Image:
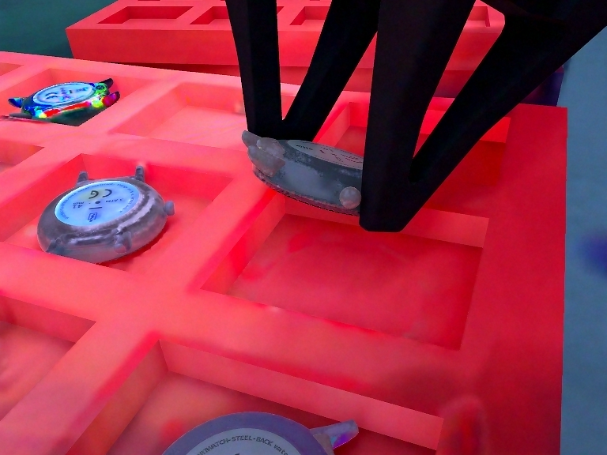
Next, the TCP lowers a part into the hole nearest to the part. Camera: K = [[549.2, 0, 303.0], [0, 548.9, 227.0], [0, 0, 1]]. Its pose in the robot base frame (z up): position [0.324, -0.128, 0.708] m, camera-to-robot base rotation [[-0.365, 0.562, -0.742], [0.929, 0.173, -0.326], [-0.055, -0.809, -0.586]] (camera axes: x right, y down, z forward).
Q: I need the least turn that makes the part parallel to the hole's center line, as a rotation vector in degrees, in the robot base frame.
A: [11, 24, 0]

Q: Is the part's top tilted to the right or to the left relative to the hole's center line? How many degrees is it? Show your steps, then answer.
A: Leading end at (323, 192)
10 mm back along its center line: (333, 158)
If it were straight, that would be at (322, 161)
The difference has a component of 11.0 px to the right
At about 3.63 px/mm, that's 11.0 / 3.63 = 3.0 mm
Its top leans asin(3.0 / 10) = 17° that way, so its leading end points to the left
Answer: Right, 17°

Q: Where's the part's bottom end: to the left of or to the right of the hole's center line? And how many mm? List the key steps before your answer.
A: Leading end at (323, 192), hole at (353, 252)
Gap along the axis ≈ 14.0 mm
Pushed straight in, it lands at (325, 231)
Its miss has a component of 27.4 px to the left
Scale that way ≈ 3.44 px/mm
Offset = 27.4 / 3.44 = 8.0 mm
Answer: Left, 8.0 mm

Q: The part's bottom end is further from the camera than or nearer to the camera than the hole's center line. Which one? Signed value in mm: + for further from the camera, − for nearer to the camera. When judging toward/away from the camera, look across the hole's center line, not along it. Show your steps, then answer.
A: Leading end at (323, 192), hole at (353, 252)
Gap along the axis ≈ 14.0 mm
Pushed straight in, it lands at (325, 231)
Its miss has a component of 20.9 px further from the camera
Scale that way ≈ 2.09 px/mm
Offset = 20.9 / 2.09 = 10.0 mm
Answer: 10.0

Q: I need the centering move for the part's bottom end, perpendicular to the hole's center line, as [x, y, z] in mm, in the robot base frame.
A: [6.8, 10.8, 0.0]

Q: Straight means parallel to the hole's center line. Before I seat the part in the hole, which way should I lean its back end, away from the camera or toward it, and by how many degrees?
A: Toward the camera, by 19 degrees.

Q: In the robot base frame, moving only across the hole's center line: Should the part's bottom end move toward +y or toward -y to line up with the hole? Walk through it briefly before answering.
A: Move to the right ≈ 8.0 mm, along [-0.33, 0.94, 0.00]
Move further from the camera ≈ -10.0 mm, along [-0.94, -0.33, 0.00]
y: 8.0 × 0.94 + -10.0 × -0.33 = 10.8 mm
Answer: +y

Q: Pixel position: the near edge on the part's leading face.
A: (330, 214)

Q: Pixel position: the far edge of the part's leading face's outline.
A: (318, 175)

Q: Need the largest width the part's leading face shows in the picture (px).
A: 151 px

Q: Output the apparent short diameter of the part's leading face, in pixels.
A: 34 px

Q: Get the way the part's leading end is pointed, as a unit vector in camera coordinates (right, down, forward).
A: [-0.26, 0.92, 0.29]

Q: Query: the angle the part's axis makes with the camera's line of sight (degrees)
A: 77°
